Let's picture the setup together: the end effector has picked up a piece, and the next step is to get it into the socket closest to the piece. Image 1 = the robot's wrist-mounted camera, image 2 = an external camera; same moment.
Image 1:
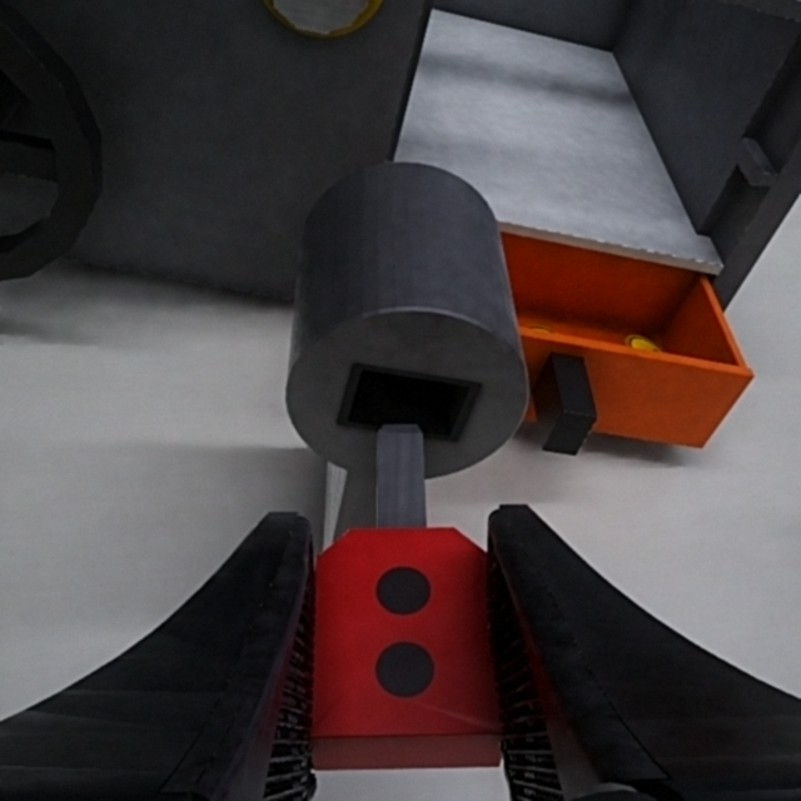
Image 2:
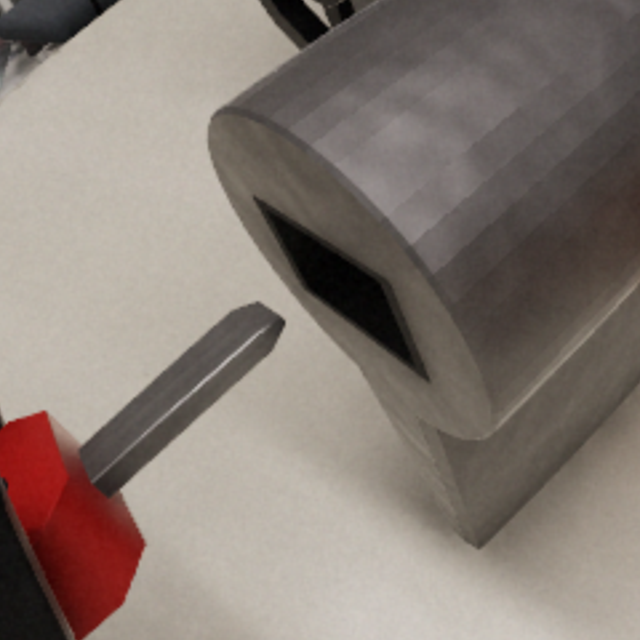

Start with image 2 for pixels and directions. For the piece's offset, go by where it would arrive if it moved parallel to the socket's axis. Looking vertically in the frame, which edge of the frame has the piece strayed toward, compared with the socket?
The top edge
